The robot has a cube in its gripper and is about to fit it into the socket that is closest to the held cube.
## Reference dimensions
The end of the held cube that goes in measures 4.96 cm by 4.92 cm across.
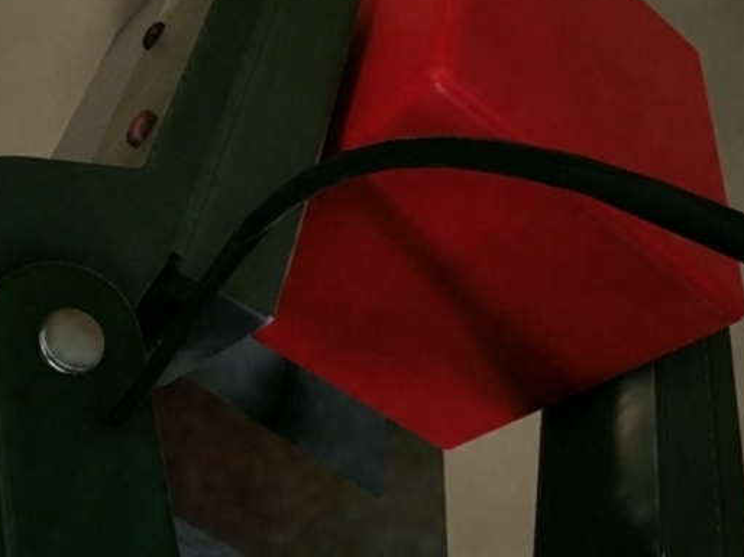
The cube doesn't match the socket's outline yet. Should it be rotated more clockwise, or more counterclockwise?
It should be rotated more clockwise.

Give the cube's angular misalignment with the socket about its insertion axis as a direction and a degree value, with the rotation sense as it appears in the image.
anticlockwise 2 deg

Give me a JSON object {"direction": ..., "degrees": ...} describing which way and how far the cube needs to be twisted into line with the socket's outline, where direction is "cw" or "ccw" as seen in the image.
{"direction": "cw", "degrees": 2}

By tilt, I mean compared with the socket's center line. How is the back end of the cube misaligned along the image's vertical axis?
Tilted down

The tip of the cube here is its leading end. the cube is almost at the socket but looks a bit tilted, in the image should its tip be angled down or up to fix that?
its tip should be angled down.

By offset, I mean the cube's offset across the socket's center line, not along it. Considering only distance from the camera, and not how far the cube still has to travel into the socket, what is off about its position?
It is too close to the camera

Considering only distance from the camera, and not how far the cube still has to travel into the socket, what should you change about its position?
Move it farther from the camera

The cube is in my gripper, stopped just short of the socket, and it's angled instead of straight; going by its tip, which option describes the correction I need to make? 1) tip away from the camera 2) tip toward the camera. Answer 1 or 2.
2

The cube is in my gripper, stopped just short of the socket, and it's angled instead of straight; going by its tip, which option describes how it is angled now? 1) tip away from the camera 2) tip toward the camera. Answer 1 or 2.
1

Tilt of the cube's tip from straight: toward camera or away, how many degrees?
Away, 10°
